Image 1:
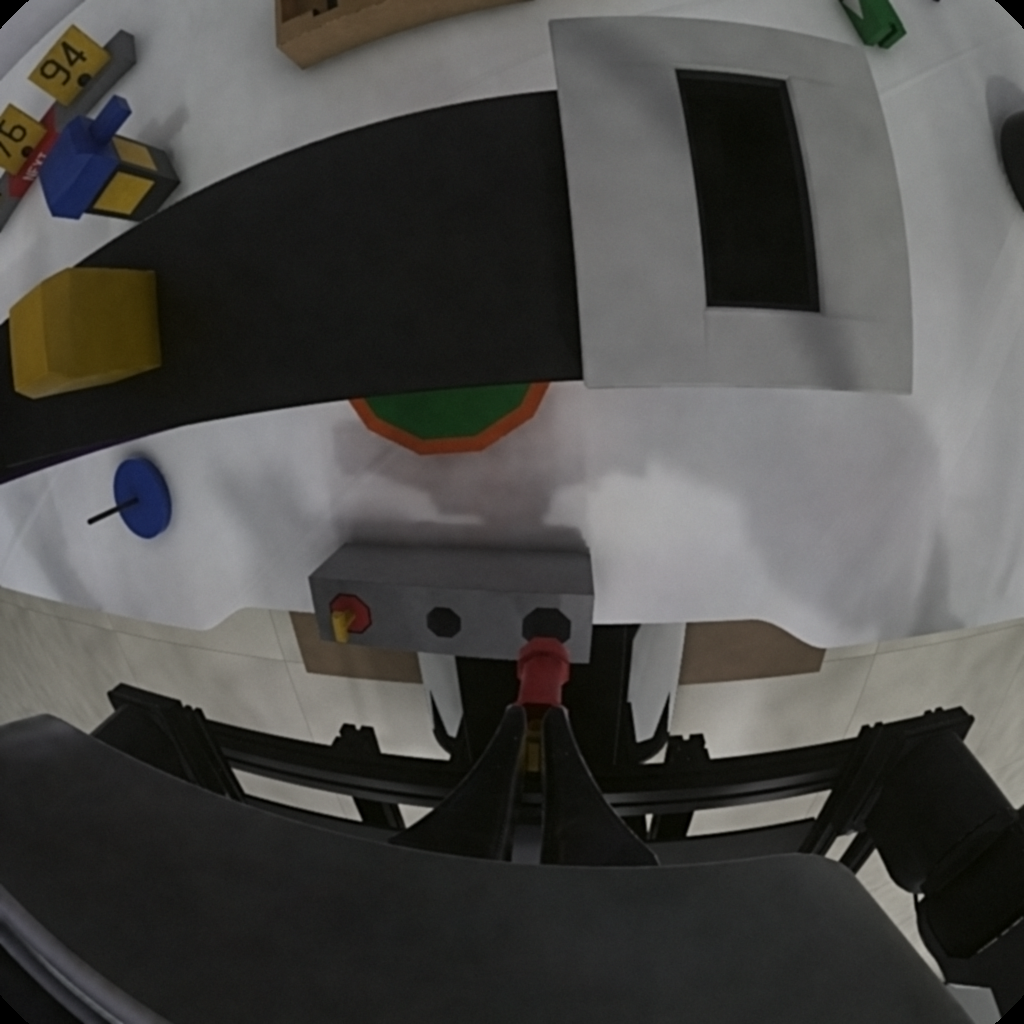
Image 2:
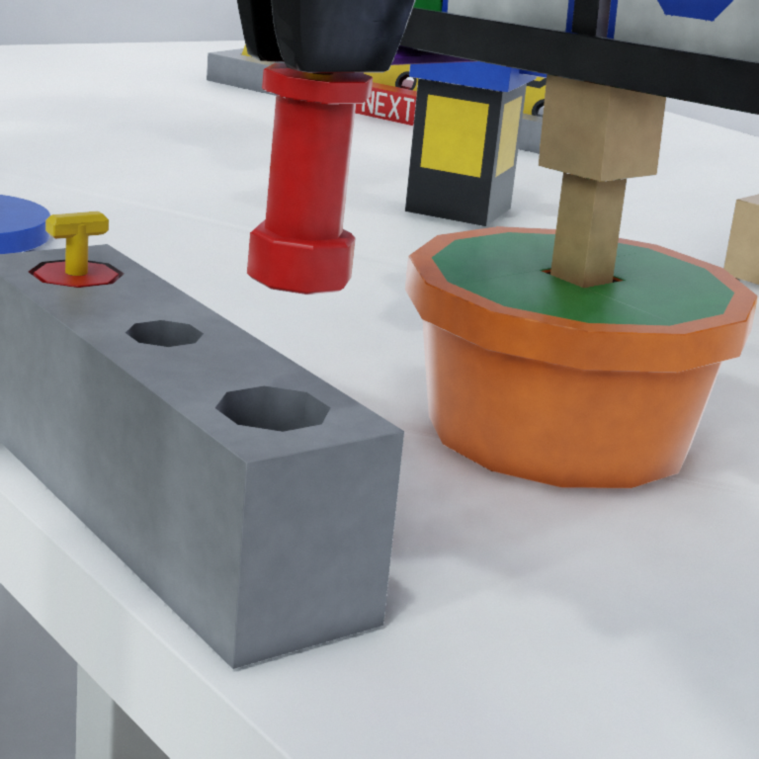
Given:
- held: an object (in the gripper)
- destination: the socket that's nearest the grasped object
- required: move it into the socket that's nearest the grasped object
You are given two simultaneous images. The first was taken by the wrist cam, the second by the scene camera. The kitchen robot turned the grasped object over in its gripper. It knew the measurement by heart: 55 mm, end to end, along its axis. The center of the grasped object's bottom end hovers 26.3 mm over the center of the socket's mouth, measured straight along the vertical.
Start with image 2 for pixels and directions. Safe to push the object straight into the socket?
Not yet. Shift the object 3.2 mm to the left and 1.6 mm nearer to the camera. Then slide it straight in.

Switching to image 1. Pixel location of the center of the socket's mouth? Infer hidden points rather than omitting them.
(546, 628)

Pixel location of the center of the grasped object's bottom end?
(544, 657)

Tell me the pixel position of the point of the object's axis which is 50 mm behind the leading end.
(534, 746)

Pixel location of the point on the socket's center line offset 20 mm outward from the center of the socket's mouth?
(544, 655)

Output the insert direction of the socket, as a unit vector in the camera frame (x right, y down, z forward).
[0.11, -0.32, 0.94]

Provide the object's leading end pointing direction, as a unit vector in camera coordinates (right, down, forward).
[0.12, -0.29, 0.95]

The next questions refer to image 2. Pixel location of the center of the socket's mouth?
(273, 407)

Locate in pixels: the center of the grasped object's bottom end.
(298, 280)

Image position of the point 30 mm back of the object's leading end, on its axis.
(313, 126)

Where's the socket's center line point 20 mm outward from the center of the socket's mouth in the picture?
(280, 312)

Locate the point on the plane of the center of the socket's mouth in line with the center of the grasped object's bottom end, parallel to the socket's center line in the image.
(289, 406)

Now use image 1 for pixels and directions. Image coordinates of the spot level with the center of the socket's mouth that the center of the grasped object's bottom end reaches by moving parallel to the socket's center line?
(547, 622)

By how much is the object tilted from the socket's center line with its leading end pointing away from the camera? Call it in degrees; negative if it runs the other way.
2

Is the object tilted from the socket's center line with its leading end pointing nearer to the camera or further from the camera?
Further
